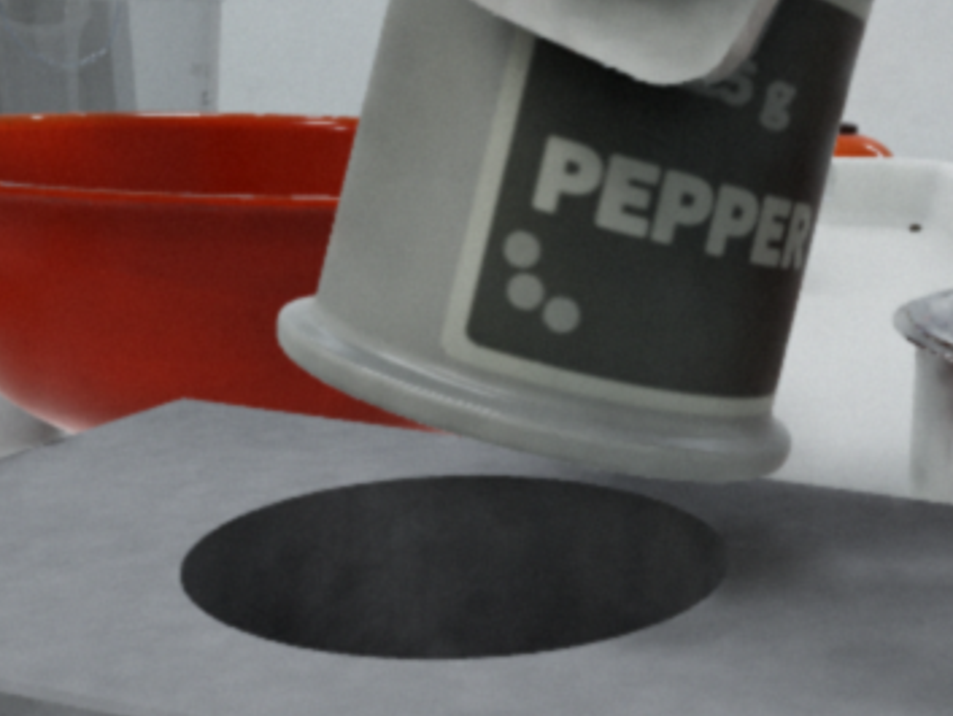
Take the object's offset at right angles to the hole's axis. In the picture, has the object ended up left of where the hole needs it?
No
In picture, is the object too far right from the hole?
Yes
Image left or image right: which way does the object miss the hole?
Image right
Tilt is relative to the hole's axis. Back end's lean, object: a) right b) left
a
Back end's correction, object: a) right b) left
b
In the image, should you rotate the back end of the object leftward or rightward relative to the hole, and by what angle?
Leftward, 14°
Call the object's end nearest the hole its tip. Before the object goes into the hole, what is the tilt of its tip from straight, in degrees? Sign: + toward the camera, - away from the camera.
+2°
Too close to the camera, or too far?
Too far.
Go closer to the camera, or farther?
Closer.
